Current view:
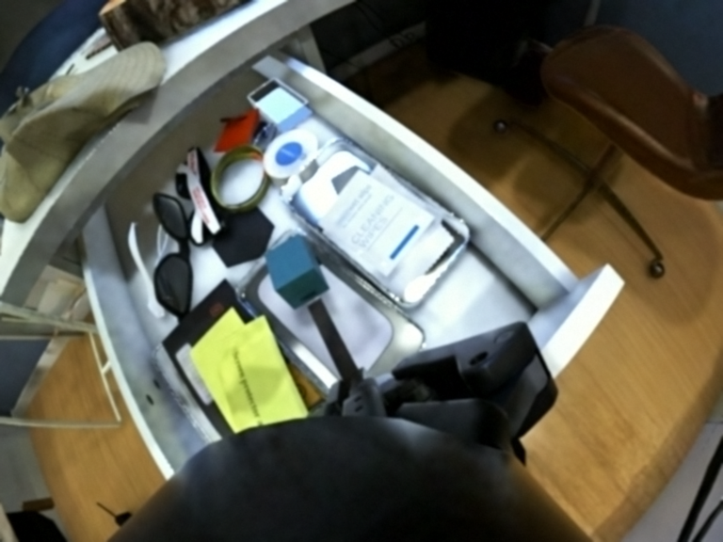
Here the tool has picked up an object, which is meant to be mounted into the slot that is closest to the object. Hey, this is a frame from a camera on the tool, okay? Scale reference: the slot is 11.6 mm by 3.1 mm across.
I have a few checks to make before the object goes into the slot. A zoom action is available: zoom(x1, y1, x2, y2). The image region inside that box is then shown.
zoom(250, 270, 350, 370)
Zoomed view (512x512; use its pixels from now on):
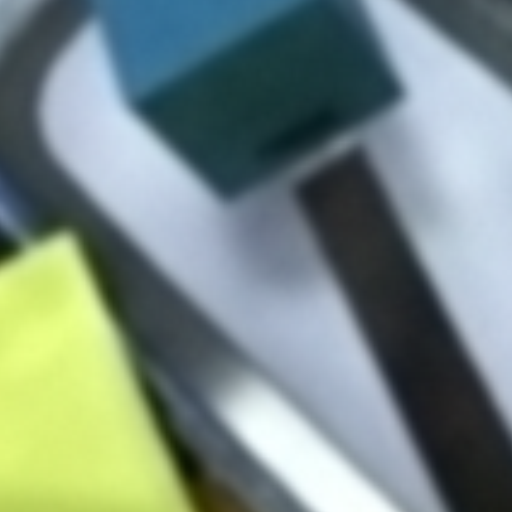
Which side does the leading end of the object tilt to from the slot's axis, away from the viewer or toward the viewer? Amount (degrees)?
toward, 5°
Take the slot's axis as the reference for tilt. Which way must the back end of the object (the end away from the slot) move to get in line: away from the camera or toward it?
Toward it
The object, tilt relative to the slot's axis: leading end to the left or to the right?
left
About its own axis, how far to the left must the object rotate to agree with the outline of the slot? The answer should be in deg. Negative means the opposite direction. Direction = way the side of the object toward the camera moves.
2
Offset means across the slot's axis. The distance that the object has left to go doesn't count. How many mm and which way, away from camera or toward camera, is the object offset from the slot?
3.1 mm toward the camera.
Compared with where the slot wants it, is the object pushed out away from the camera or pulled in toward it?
Pulled in
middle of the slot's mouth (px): (296, 134)
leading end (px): (327, 165)
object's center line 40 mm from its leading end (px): (458, 423)
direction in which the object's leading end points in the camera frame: [-0.45, -0.69, 0.57]
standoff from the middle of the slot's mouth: 9.4 mm
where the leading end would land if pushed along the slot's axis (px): (306, 114)
